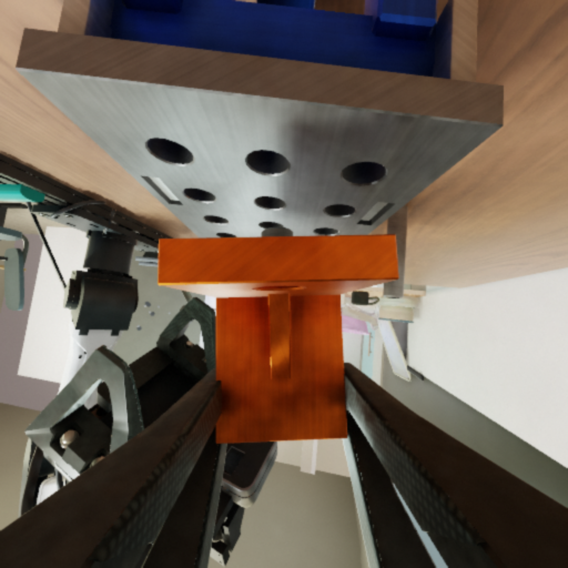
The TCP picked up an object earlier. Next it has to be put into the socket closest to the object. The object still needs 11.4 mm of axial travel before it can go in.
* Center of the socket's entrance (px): (270, 203)
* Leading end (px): (277, 231)
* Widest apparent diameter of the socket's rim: 31 px
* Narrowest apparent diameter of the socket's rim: 12 px
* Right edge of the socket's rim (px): (285, 205)
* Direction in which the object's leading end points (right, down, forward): [-0.03, -0.99, 0.10]
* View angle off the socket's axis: 67.3°
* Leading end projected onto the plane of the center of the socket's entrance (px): (280, 196)
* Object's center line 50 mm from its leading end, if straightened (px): (259, 396)
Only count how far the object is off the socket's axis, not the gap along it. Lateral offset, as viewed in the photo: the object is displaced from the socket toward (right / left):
Right
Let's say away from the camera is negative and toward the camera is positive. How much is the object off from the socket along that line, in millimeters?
+6.6 mm
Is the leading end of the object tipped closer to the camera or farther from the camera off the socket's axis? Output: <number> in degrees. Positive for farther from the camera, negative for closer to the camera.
0.9
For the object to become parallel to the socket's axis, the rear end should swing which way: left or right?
Left
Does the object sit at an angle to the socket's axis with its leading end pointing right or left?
Left
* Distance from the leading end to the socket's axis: 7.3 mm
